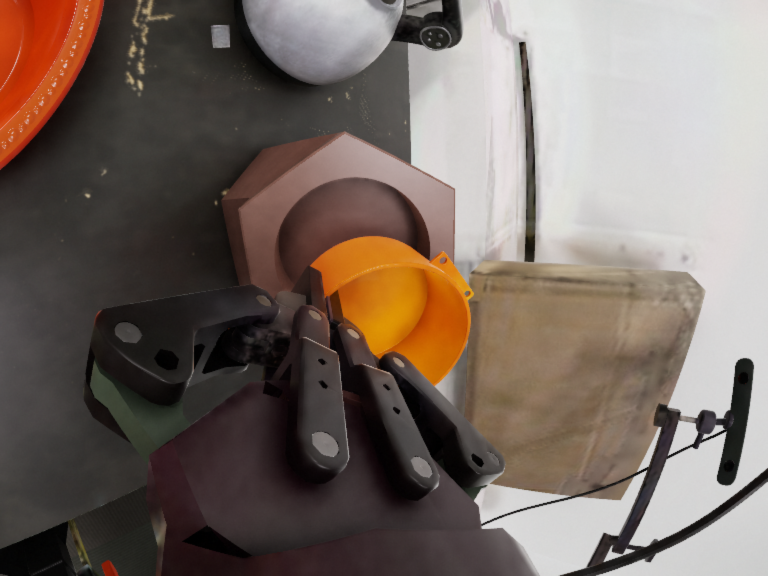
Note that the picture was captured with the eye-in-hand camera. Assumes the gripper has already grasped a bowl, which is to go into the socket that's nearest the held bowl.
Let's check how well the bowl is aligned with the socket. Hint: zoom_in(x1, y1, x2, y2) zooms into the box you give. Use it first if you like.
zoom_in(150, 10, 560, 420)
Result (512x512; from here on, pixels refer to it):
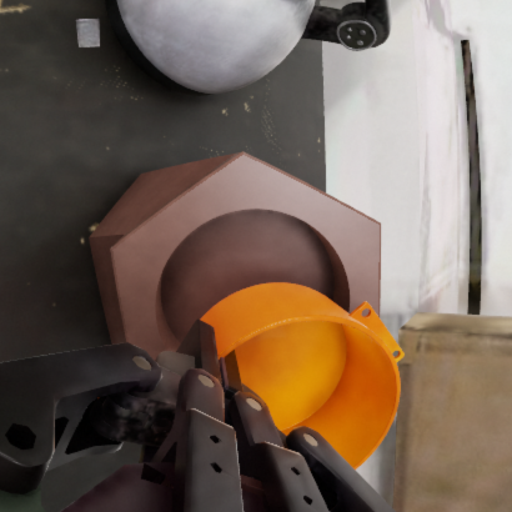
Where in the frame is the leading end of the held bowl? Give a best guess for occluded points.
(267, 364)
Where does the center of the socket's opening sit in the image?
(254, 308)
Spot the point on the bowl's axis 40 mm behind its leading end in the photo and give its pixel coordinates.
(295, 417)
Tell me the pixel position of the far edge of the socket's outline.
(281, 390)
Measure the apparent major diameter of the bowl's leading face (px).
172 px
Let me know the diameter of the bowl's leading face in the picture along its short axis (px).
143 px
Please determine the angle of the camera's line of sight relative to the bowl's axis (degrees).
34°
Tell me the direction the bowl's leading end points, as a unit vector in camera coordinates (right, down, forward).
[-0.31, -0.46, 0.83]
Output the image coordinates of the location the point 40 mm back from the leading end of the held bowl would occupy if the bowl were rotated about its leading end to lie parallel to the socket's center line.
(282, 411)
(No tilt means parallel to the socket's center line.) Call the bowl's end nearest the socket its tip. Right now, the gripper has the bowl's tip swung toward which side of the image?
Left
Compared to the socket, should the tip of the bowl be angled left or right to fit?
Right.
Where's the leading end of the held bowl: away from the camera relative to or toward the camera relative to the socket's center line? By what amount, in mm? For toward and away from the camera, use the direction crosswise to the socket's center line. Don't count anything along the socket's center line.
away, 24.0 mm
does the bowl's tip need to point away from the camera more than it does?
yes
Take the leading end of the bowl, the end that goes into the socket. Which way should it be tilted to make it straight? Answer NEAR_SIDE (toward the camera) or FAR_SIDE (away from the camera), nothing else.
FAR_SIDE
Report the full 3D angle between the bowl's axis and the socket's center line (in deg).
9°
